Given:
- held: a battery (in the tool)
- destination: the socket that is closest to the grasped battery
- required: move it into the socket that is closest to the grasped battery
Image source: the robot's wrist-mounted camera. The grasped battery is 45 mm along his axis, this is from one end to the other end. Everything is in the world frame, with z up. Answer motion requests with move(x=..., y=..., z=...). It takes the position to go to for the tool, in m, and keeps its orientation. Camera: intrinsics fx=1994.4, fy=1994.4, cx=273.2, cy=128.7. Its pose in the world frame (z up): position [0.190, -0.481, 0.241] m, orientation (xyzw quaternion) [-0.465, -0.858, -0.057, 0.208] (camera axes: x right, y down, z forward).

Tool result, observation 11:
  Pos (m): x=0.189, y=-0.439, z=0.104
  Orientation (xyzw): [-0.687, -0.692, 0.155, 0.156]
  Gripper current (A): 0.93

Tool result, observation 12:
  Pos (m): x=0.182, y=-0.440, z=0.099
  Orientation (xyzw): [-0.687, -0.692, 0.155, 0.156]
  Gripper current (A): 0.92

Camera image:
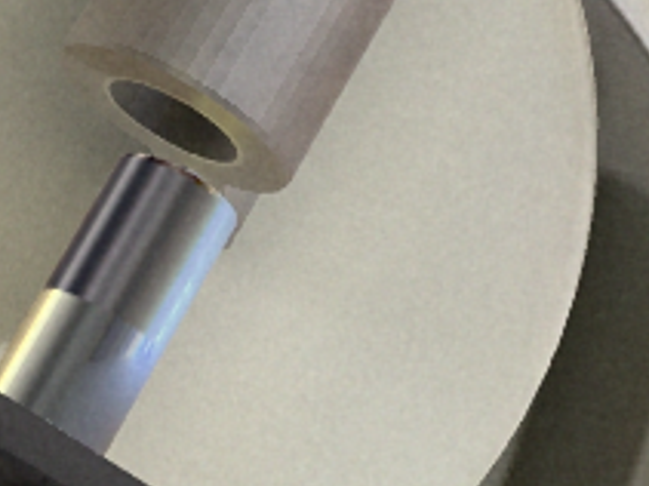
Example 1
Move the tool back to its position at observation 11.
move(x=0.189, y=-0.439, z=0.104)
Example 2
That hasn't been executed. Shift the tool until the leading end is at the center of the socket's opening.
move(x=0.177, y=-0.441, z=0.090)
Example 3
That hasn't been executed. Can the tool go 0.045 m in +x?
move(x=0.227, y=-0.440, z=0.099)
